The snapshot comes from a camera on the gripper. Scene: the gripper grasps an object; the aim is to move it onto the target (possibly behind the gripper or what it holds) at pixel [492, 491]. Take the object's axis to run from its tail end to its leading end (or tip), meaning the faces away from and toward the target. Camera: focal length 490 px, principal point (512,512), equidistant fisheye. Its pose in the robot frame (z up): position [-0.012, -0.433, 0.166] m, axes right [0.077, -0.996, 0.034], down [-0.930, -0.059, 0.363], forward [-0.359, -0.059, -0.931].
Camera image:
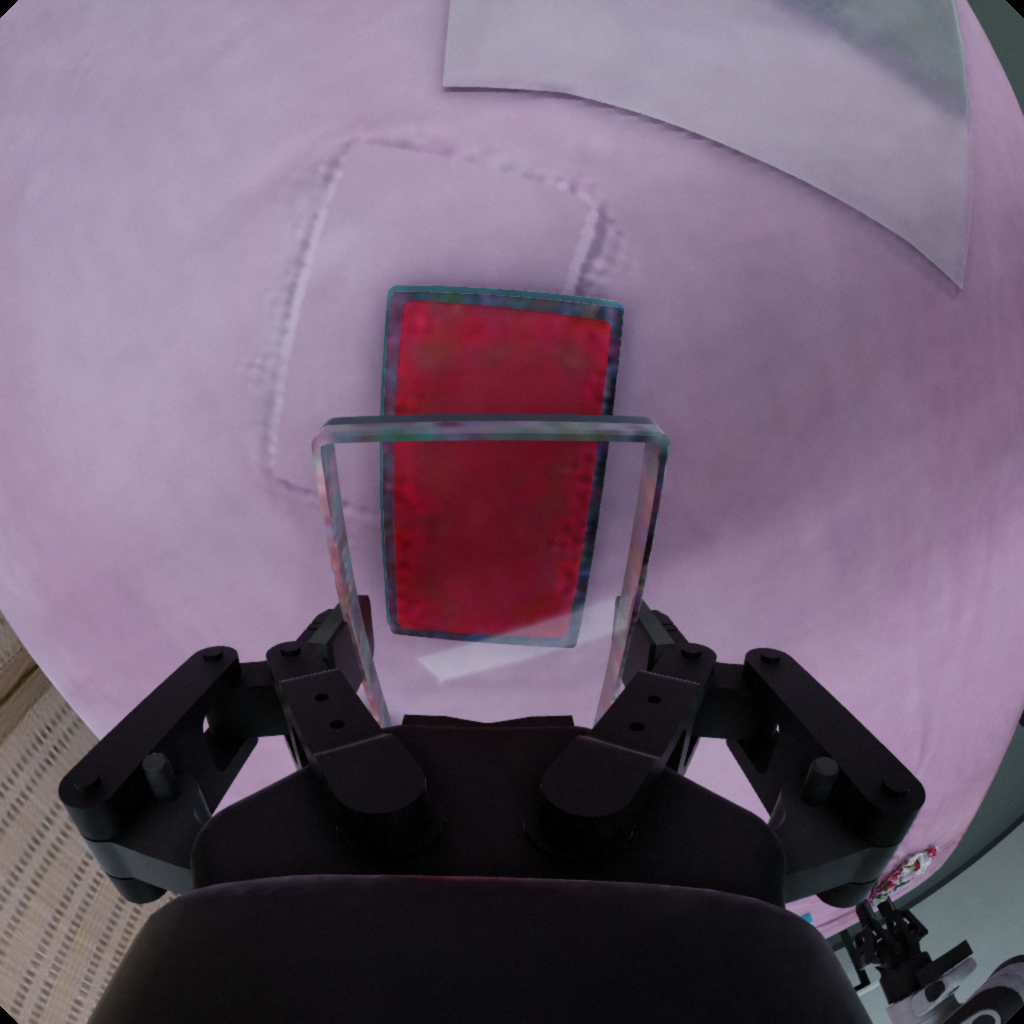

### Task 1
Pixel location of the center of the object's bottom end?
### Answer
(489,631)
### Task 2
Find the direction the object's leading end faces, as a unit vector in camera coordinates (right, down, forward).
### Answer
[-0.03, -0.51, 0.86]
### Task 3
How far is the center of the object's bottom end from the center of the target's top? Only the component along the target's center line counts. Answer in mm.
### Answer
33.3 mm
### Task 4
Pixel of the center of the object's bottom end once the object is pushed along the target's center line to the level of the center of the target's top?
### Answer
(490,576)
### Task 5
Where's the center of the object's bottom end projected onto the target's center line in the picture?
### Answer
(492,533)
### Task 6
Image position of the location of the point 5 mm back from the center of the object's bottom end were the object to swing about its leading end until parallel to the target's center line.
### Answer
(489,641)
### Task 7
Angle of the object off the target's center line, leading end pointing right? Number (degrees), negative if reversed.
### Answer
0
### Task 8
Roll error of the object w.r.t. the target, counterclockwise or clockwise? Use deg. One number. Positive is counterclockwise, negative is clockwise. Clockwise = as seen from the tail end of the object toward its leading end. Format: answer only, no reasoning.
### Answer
+4
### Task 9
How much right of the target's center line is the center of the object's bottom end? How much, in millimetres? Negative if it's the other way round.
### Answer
-0.5
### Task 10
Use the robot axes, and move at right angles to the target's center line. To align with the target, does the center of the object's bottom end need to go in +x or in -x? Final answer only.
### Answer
+x
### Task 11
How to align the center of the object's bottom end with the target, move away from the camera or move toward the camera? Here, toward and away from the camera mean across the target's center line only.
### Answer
toward
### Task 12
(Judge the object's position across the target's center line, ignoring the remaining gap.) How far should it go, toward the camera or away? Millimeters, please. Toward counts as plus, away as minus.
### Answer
+30.8 mm
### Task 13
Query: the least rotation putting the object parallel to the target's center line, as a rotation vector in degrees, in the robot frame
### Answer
[0, 9, 0]
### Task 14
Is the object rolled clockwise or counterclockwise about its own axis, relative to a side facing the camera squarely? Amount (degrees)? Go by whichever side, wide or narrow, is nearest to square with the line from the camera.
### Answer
counterclockwise, 1 degree
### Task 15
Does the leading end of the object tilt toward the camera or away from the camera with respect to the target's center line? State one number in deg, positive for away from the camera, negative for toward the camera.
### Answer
-9
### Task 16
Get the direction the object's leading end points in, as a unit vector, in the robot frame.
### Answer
[0.16, 0.01, -0.99]
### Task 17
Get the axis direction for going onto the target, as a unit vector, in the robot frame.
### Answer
[0.00, 0.00, -1.00]
